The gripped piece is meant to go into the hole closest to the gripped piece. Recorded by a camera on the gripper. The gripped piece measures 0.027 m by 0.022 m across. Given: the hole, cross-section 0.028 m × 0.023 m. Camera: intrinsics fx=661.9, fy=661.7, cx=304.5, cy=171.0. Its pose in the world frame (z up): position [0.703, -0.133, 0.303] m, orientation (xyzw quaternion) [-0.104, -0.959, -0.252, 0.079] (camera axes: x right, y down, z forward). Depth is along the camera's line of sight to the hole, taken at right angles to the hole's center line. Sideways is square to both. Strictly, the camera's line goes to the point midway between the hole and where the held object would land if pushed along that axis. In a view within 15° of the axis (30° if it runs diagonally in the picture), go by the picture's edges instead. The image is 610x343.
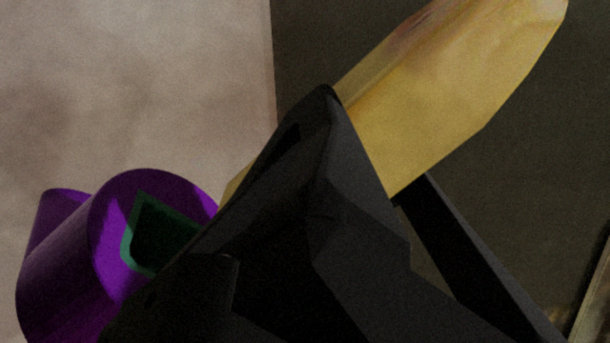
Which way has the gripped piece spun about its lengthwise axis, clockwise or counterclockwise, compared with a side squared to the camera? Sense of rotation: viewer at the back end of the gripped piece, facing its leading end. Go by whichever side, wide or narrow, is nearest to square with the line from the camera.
Counterclockwise
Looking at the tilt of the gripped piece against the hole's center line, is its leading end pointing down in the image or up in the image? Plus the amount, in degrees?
Down, 4.7°
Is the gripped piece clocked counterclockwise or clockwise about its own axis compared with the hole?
Clockwise
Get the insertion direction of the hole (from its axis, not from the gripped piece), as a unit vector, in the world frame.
[0.71, 0.58, -0.39]
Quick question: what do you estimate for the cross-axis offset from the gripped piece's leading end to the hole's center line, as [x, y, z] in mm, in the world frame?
[6.0, -8.9, -2.3]
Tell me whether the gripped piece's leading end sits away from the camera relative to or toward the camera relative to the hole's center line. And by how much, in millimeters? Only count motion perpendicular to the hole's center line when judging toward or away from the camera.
Away, 3.7 mm
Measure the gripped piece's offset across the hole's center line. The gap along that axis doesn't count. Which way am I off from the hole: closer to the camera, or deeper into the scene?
Deeper into the scene.
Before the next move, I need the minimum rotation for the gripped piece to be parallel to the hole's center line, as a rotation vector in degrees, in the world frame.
[-5, 6, -1]
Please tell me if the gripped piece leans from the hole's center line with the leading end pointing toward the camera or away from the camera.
Toward
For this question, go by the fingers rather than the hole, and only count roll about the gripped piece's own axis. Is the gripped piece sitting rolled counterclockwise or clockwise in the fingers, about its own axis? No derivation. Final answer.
Clockwise
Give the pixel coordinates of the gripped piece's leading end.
(252, 235)
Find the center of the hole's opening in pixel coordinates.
(174, 248)
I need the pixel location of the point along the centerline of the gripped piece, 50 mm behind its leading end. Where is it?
(377, 130)
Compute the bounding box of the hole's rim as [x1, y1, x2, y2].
[125, 198, 216, 299]
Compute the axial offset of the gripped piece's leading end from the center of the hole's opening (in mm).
25.7 mm
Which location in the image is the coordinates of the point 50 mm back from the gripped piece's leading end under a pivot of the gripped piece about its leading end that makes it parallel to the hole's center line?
(380, 148)
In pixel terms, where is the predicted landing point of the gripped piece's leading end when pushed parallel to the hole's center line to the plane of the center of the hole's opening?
(200, 270)
